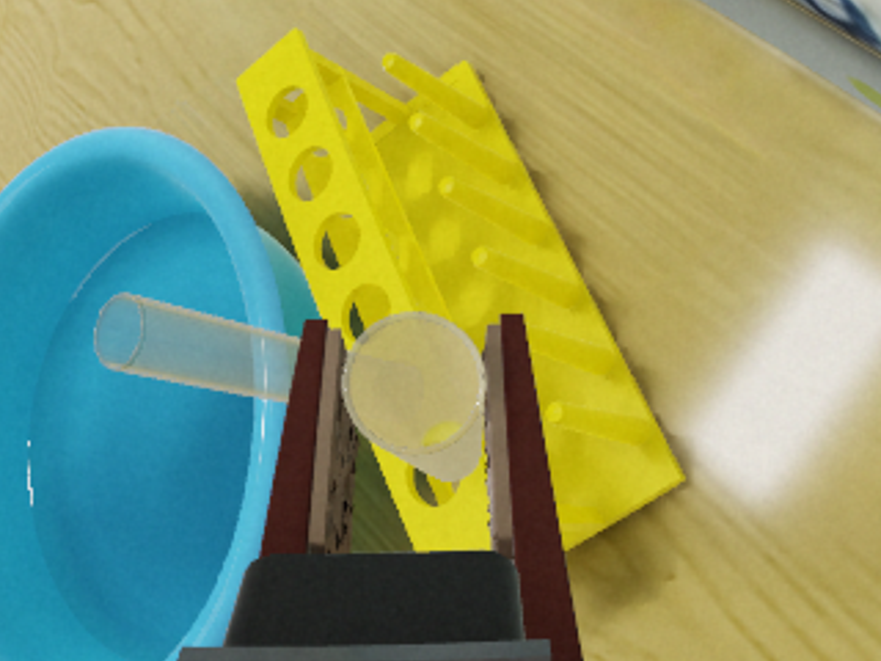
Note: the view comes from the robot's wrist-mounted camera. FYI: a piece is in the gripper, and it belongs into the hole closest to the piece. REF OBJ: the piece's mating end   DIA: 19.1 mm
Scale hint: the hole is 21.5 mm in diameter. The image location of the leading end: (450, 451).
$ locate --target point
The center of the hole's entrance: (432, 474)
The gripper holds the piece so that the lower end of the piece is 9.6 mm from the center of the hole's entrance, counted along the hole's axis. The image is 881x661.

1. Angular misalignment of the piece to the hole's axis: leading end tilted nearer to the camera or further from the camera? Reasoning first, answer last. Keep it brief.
Leading end at (450, 451)
50 mm back along its center line: (445, 442)
If it were straight, that would be at (352, 437)
The difference has a component of 77.4 px nearer to the camera
At about 2.97 px/mm, that's 77.4 / 2.97 = 26.1 mm
Its tail end leans asin(26.1 / 50) = 31° that way, so its leading end points further from the camera
Answer: Further
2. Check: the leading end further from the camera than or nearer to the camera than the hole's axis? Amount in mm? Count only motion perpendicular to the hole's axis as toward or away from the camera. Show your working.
Leading end at (450, 451), hole at (432, 474)
Gap along the axis ≈ 9.6 mm
Pushed straight in, it lands at (466, 453)
Its miss has a component of 30.6 px nearer to the camera
Scale that way ≈ 2.59 px/mm
Offset = 30.6 / 2.59 = 11.8 mm
Answer: Nearer, 11.8 mm
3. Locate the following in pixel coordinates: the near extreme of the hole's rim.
(460, 477)
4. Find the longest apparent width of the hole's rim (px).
66 px
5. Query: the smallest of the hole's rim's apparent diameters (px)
55 px
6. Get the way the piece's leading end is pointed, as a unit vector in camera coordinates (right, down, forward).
[-0.10, 0.18, 0.98]
